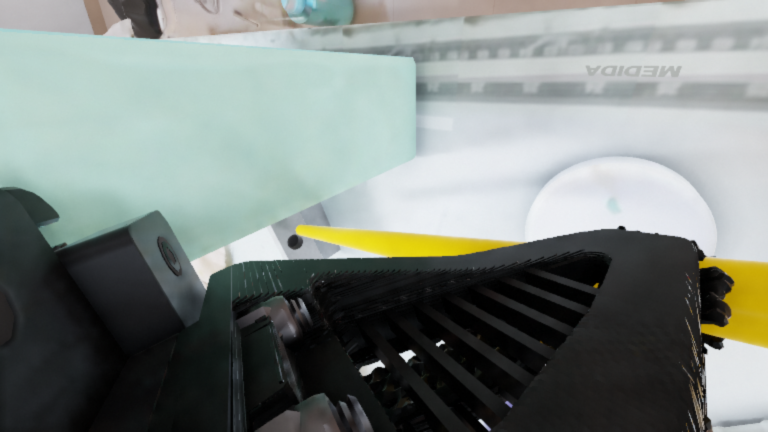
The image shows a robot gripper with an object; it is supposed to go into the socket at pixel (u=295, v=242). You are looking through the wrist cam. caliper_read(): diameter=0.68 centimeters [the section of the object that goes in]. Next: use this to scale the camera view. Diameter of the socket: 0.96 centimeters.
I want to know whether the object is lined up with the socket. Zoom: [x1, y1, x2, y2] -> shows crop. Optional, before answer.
[250, 170, 350, 270]
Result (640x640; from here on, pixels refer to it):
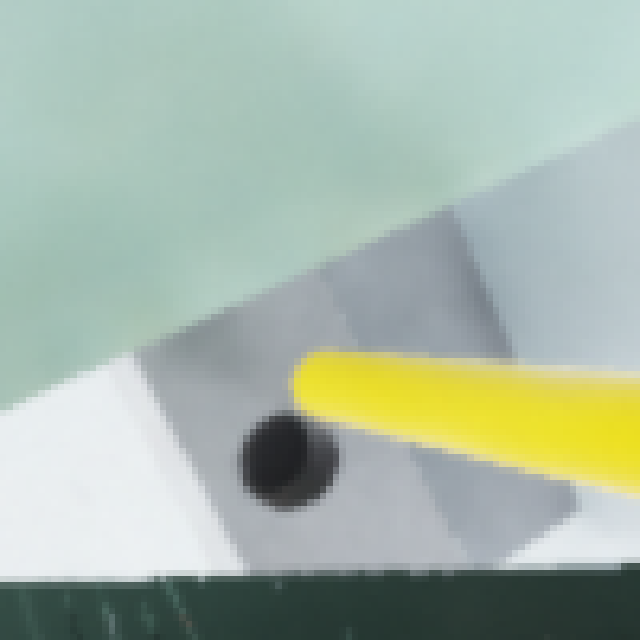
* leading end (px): (325, 384)
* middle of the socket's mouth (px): (289, 461)
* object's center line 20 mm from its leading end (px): (423, 400)
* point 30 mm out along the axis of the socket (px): (357, 494)
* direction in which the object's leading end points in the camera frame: [-0.61, -0.03, 0.79]

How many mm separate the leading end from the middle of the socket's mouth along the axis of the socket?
Unclear from nearly end-on: roughly 10 to 32 mm. A look from the side would help.
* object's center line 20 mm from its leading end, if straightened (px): (376, 398)
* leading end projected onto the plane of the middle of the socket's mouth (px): (291, 374)

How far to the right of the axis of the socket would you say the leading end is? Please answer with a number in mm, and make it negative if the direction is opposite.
0

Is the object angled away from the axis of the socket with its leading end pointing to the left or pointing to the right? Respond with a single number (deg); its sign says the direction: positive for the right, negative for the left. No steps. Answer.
-11.5

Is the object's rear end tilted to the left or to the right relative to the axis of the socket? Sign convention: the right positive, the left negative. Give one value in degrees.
11.5

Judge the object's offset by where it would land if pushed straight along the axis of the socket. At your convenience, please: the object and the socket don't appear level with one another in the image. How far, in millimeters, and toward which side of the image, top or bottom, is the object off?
Toward the top, 9 mm

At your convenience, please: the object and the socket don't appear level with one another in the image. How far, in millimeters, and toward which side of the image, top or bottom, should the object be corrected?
Toward the bottom, 9 mm
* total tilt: 11.5 degrees
